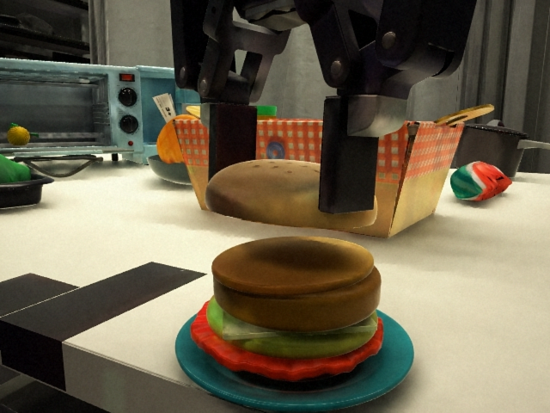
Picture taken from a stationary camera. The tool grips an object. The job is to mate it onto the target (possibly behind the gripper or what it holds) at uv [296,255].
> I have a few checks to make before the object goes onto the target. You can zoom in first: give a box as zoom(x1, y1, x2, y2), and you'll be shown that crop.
zoom(100, 40, 410, 350)
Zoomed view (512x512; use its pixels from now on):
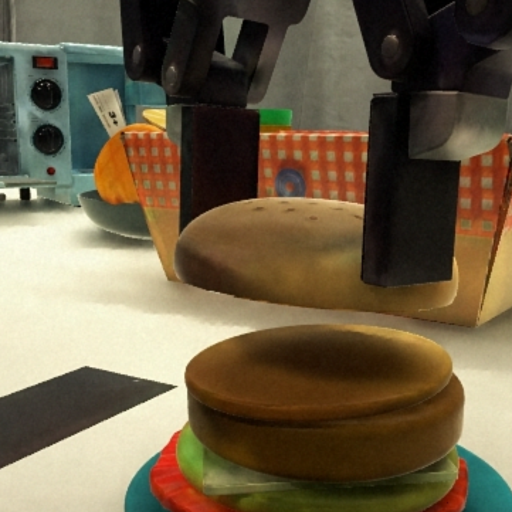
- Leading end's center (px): (313, 287)
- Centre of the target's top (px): (324, 356)
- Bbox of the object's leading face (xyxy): [175, 268, 453, 314]
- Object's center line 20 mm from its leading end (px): (321, 206)
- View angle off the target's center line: 73 degrees
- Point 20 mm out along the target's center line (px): (325, 276)
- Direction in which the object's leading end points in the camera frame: [-0.09, 0.99, 0.12]
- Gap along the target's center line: 16.5 mm
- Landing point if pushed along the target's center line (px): (312, 352)
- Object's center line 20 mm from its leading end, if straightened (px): (314, 206)

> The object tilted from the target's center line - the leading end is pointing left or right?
Left

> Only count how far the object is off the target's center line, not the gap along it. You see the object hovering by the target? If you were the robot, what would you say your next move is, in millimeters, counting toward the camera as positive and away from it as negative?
+3.6 mm

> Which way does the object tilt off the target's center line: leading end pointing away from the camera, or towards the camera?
Towards

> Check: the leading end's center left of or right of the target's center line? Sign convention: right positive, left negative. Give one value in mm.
-2.9
